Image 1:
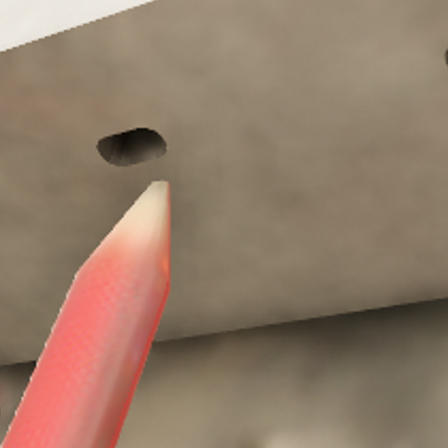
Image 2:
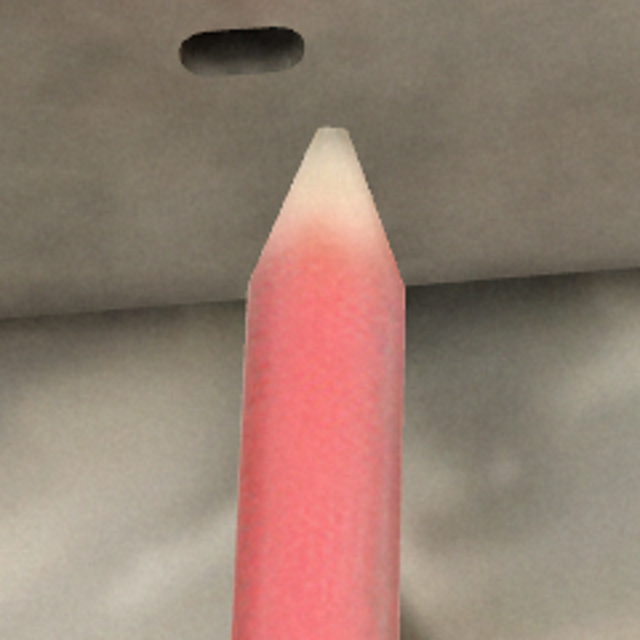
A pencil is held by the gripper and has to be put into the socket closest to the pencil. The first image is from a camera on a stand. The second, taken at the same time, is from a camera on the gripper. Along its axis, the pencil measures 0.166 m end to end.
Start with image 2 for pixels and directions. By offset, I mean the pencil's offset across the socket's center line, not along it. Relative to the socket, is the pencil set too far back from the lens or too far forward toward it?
Too far back from the lens, 0.9 mm.
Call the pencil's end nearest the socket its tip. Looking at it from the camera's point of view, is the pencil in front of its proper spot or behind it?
behind
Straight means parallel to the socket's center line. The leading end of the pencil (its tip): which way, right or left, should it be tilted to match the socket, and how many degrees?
Left, 7.5°
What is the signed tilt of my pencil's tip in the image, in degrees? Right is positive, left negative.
7.5°
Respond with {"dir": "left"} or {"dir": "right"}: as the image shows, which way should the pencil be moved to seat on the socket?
{"dir": "left"}
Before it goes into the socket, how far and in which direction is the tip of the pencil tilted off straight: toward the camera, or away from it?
2.3° toward the camera
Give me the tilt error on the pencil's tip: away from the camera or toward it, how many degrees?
Toward the camera, 2.3°
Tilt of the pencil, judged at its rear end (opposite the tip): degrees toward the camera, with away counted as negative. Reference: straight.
-2.3°
